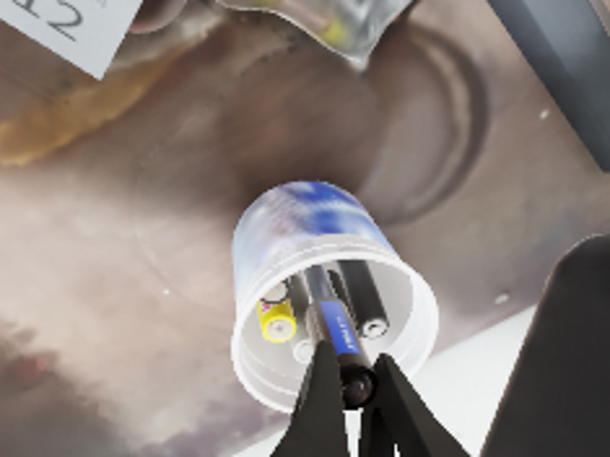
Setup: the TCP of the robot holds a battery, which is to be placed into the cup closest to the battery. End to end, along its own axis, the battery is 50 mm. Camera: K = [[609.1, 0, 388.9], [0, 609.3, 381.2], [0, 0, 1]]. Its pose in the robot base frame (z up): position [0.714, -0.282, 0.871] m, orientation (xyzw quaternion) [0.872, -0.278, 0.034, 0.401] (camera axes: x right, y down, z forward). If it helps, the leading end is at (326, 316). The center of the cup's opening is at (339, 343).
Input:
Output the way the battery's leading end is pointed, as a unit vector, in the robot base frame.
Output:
[-0.08, -0.26, -0.96]
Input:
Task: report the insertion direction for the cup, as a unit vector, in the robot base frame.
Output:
[0.00, 0.00, -1.00]
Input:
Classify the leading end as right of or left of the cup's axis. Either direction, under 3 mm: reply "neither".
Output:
neither
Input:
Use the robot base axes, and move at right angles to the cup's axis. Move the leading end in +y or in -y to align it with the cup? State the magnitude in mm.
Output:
-y, 31.3 mm
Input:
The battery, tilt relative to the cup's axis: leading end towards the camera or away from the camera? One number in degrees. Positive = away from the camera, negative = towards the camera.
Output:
+16
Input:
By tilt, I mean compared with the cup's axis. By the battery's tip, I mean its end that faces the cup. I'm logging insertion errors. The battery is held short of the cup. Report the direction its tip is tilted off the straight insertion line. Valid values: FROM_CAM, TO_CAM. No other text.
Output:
FROM_CAM
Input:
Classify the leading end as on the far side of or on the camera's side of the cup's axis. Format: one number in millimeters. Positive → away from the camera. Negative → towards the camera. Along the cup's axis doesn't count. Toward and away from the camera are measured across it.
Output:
-32.4
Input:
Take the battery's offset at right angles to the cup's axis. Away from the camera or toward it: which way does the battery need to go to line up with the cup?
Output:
away
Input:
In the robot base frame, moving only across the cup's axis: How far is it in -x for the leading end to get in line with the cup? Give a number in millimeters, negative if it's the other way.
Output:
+8.7
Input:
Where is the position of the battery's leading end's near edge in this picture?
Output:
(319, 296)
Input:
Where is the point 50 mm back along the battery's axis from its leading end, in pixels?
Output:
(353, 390)
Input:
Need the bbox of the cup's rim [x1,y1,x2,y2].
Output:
[238, 258, 432, 412]
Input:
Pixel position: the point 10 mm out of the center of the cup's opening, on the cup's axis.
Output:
(345, 360)
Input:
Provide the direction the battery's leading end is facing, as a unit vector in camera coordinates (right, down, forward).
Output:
[-0.22, -0.48, 0.85]
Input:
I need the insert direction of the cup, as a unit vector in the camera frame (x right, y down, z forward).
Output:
[-0.28, -0.68, 0.68]
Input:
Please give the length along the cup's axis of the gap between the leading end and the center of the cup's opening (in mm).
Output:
20.7 mm
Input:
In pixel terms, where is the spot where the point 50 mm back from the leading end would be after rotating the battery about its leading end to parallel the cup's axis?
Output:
(365, 427)
